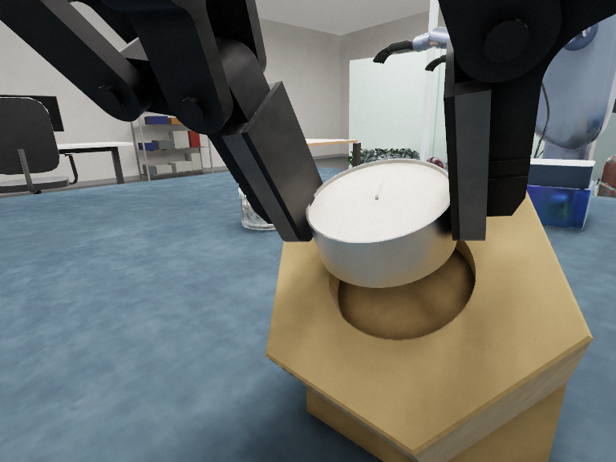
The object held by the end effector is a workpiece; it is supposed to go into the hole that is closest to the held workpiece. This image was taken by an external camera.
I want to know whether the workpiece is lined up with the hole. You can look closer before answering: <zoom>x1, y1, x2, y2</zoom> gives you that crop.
<zoom>260, 170, 550, 460</zoom>
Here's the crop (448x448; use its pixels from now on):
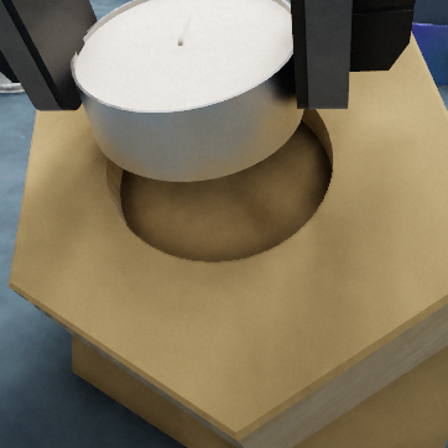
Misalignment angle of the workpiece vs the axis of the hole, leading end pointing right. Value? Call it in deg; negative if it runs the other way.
-6
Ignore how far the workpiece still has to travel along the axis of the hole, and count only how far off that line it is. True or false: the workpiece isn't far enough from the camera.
False
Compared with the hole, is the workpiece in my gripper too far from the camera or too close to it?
It's too far from the camera.
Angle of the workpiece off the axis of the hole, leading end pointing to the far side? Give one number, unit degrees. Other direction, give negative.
-12
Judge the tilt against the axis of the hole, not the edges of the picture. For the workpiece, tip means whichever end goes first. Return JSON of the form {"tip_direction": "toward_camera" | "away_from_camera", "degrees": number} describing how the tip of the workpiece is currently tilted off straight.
{"tip_direction": "toward_camera", "degrees": 12}
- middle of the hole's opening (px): (210, 154)
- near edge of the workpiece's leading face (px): (220, 179)
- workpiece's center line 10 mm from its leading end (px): (183, 62)
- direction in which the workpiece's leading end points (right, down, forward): [0.29, 0.77, 0.57]
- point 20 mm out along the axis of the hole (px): (187, 87)
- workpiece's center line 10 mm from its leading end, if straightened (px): (180, 71)
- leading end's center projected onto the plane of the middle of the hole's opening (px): (199, 125)
